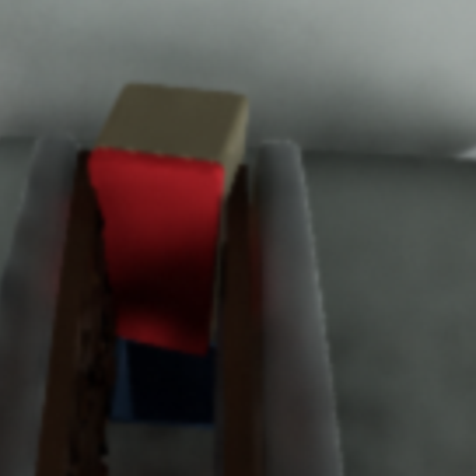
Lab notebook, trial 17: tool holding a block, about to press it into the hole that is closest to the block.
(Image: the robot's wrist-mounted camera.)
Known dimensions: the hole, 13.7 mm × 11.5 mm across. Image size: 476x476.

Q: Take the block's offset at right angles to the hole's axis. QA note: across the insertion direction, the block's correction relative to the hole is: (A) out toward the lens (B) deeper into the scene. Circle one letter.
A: A

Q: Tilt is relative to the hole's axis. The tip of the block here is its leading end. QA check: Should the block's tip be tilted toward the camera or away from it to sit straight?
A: The tip should be tilted 9.2° toward the camera.

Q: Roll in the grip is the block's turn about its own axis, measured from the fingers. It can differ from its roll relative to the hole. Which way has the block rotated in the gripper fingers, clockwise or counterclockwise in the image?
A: Clockwise

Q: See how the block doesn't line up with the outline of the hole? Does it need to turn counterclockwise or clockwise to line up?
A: counterclockwise

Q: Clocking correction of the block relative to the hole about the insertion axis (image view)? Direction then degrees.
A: CCW 12.1 deg
